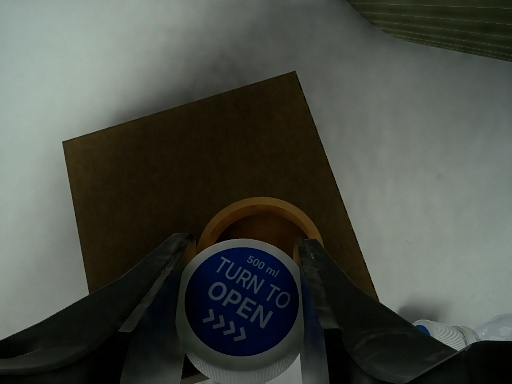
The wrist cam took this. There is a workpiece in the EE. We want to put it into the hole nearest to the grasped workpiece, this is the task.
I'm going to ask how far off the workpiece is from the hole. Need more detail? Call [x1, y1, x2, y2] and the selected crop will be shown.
[100, 104, 380, 384]
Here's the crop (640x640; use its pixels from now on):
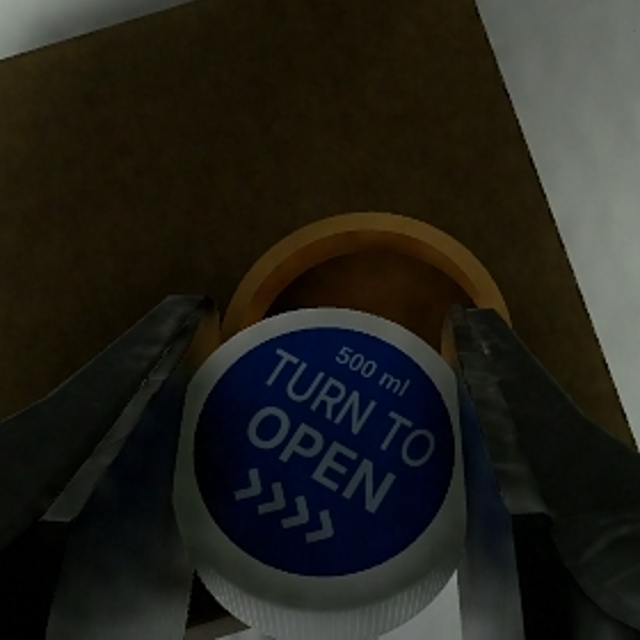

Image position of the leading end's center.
(326, 495)

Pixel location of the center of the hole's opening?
(364, 353)

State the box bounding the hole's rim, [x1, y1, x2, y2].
[236, 229, 495, 485]

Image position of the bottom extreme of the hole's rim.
(364, 485)

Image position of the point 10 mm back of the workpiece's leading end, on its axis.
(325, 463)

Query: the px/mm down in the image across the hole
7.9

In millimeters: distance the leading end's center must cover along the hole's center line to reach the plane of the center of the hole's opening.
Unclear when looking along the axis: about 8 to 25 mm. A side view would help.

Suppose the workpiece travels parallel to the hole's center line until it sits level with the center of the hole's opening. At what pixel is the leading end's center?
(346, 516)

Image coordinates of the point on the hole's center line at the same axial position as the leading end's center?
(347, 312)

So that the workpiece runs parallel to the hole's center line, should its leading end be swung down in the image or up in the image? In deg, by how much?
11 degrees up

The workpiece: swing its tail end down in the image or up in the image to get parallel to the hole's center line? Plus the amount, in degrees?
11 degrees down

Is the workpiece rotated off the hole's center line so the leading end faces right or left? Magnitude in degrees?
6 degrees left

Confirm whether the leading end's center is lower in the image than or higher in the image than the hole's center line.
Lower

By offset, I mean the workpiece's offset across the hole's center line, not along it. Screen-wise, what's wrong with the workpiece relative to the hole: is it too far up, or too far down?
It's too far down on the screen.

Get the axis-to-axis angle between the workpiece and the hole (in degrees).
13
